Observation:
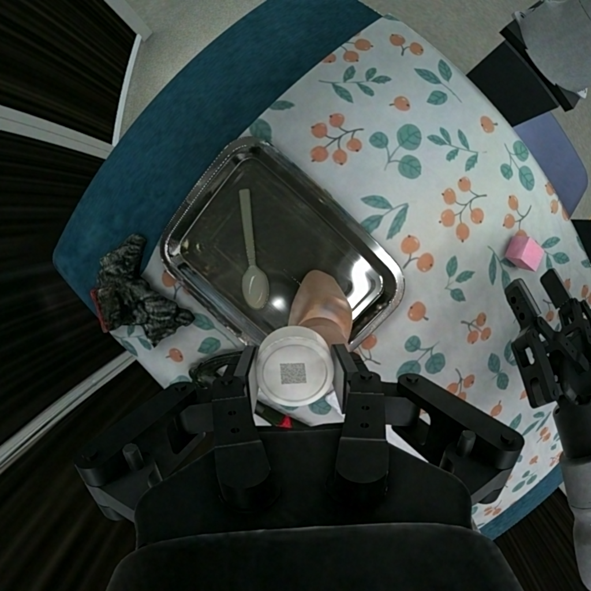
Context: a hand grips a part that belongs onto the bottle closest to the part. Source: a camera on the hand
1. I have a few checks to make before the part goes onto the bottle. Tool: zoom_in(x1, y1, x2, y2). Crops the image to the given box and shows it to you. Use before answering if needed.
zoom_in(220, 280, 390, 450)
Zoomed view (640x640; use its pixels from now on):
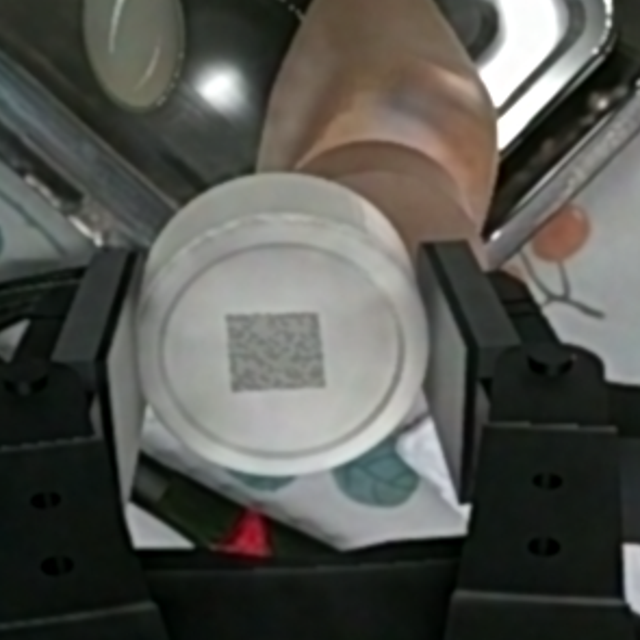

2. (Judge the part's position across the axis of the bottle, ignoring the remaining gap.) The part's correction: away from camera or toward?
Away from the camera.

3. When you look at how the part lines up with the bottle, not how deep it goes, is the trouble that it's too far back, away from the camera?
No

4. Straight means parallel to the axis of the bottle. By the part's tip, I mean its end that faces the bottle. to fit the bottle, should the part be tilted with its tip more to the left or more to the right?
right

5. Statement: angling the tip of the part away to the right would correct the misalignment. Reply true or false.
true

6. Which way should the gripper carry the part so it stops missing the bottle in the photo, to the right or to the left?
It should carry it to the right.

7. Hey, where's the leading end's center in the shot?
(278, 301)

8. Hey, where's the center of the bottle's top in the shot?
(376, 279)

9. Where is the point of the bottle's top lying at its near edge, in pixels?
(375, 171)

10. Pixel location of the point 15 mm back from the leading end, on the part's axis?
(281, 346)

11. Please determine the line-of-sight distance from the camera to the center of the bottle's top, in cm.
17.8 cm

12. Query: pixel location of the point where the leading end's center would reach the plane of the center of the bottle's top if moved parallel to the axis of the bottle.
(281, 268)

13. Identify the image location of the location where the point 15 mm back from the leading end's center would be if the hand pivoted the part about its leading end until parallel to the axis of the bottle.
(274, 346)
